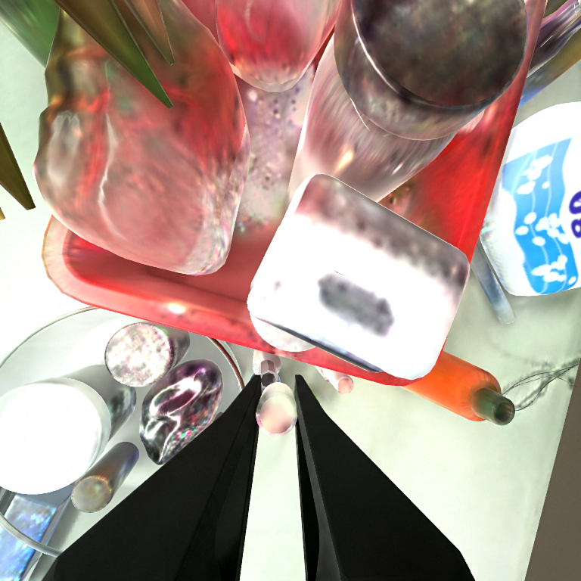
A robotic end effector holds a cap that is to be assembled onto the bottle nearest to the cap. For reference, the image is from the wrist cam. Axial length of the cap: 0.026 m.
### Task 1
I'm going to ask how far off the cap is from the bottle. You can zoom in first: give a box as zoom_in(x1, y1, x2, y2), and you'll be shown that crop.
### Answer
zoom_in(210, 350, 330, 470)
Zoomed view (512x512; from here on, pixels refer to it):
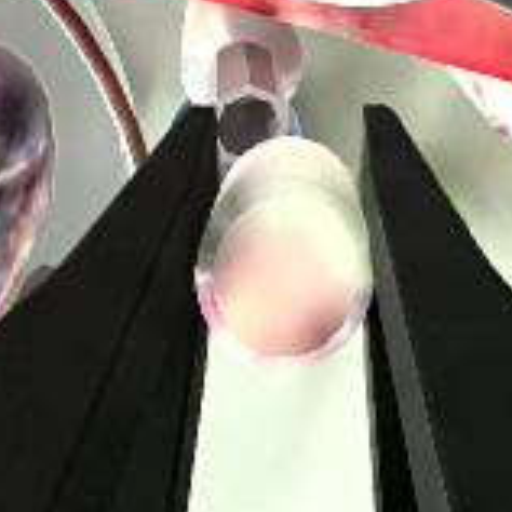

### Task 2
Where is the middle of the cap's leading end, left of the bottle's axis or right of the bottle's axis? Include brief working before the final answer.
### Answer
Leading end at (288, 210), bottle at (248, 127)
Gap along the axis ≈ 32.0 mm
Pushed straight on, it lands at (271, 109)
Its miss has a component of 25.4 px right
Scale that way ≈ 6.65 px/mm
Offset = 25.4 / 6.65 = 3.8 mm
So: right

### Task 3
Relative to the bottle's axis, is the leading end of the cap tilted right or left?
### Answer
right

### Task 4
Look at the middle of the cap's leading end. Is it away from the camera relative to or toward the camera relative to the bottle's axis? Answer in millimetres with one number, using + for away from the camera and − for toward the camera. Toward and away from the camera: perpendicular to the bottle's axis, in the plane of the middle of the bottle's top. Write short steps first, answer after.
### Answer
Leading end at (288, 210), bottle at (248, 127)
Gap along the axis ≈ 32.0 mm
Pushed straight on, it lands at (271, 109)
Its miss has a component of 12.9 px toward the camera
Scale that way ≈ 6.56 px/mm
Offset = 12.9 / 6.56 = 2.0 mm
So: -2.0

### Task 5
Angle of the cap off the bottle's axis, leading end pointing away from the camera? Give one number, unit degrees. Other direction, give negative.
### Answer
14

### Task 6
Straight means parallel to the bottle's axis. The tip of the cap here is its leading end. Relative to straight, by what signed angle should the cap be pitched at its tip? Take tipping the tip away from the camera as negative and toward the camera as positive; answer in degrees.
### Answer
+14°
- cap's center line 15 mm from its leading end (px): (286, 244)
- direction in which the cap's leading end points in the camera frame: [-0.05, 0.25, 0.97]
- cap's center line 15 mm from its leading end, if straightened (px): (299, 280)
